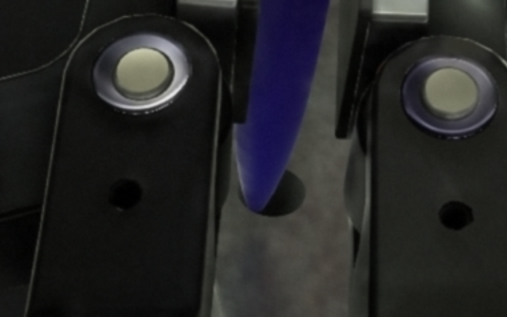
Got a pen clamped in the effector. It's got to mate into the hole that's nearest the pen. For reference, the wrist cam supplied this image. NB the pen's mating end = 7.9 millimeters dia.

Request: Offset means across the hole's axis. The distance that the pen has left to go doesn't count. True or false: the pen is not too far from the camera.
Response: True

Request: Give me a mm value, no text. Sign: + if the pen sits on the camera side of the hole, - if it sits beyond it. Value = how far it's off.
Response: 5.8

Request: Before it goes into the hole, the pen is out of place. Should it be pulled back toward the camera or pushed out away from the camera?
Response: Pushed out

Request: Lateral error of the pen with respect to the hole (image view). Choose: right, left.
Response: Left

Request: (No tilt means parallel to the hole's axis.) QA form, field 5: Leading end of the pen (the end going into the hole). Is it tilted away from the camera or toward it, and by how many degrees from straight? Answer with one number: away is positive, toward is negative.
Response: 13°

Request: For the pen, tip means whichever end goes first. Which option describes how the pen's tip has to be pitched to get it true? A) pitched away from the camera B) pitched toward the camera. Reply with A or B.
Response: B

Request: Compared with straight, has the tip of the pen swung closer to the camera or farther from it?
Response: farther
